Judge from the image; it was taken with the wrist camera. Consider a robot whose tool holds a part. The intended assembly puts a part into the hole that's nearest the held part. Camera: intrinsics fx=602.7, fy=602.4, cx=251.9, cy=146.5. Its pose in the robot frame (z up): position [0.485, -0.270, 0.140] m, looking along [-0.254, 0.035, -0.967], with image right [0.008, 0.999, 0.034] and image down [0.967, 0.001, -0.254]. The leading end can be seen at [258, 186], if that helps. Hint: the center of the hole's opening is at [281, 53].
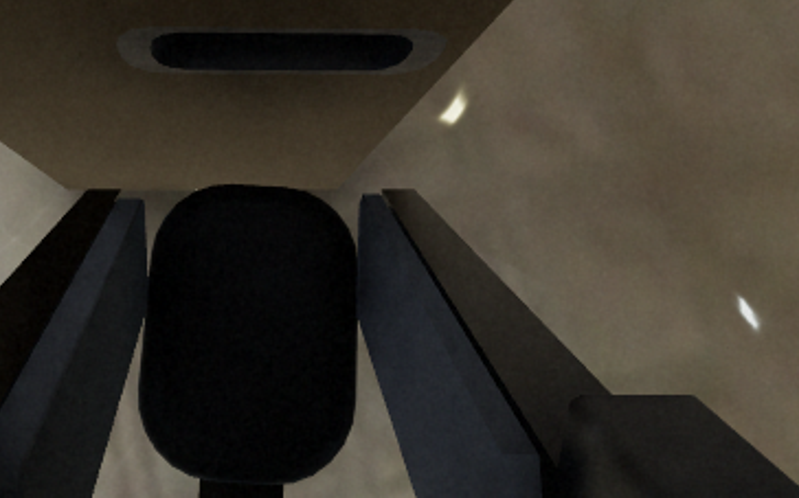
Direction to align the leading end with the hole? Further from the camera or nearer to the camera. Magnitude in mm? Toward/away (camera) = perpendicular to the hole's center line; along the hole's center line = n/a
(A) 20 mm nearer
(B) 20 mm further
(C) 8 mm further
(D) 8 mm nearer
A
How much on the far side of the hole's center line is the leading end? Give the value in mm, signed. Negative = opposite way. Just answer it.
20
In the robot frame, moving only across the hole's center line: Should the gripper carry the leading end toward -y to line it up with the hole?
No
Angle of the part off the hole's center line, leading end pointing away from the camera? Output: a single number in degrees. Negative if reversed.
-1
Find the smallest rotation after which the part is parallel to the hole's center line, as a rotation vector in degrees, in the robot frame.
[0, -1, 4]
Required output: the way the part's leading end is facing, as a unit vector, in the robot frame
[-1.00, 0.07, 0.02]
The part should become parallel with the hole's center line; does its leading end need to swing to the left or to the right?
Left
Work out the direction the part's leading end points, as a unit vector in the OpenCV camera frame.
[0.06, -0.97, 0.24]
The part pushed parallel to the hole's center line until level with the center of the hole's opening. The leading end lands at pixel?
[258, 111]
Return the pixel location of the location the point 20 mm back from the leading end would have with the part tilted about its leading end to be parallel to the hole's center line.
[260, 342]
